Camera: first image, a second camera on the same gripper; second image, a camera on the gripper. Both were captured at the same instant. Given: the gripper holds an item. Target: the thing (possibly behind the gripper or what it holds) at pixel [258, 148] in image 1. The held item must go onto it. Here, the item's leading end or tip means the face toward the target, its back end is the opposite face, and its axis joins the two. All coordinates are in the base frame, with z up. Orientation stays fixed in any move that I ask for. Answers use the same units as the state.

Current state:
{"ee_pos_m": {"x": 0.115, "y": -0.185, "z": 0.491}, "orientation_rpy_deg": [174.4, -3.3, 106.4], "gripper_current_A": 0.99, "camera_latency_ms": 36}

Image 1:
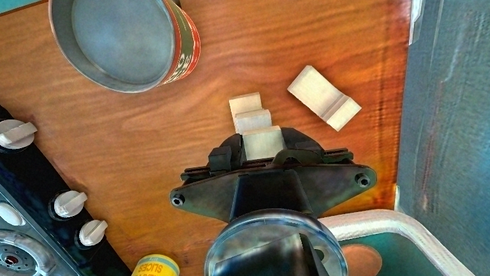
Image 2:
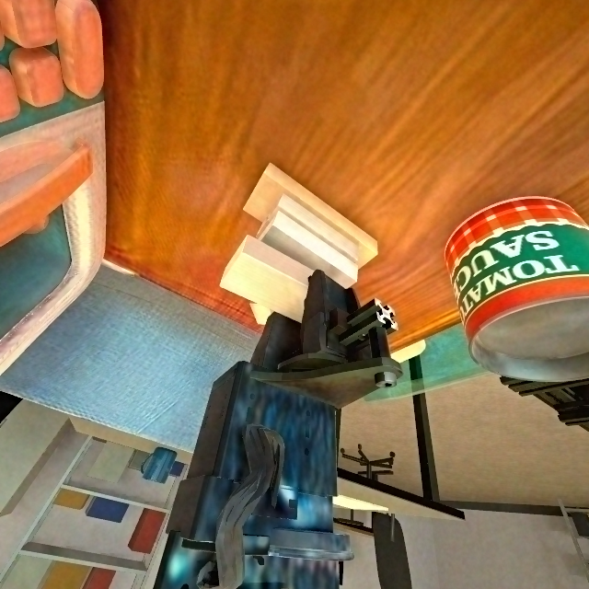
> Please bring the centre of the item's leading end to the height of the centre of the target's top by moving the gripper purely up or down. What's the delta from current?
{"x": 0.000, "y": 0.000, "z": -0.010}
